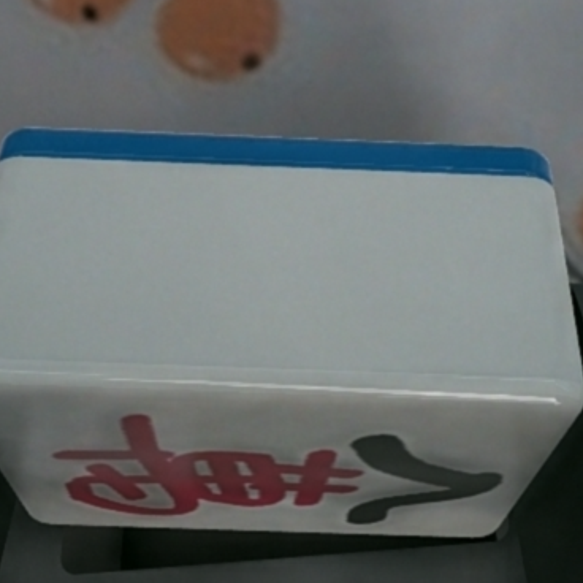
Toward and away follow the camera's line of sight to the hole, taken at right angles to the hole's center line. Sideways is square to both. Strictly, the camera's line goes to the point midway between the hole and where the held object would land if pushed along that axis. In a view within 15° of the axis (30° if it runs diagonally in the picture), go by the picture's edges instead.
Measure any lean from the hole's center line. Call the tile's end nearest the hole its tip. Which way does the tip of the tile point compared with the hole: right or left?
Left
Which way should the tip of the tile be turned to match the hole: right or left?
Right
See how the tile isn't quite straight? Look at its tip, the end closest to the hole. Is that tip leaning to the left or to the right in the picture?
Left
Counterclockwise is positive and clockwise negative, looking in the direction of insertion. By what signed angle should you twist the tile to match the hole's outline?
+3.4°
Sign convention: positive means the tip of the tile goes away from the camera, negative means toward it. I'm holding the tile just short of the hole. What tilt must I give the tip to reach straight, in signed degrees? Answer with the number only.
-4.9
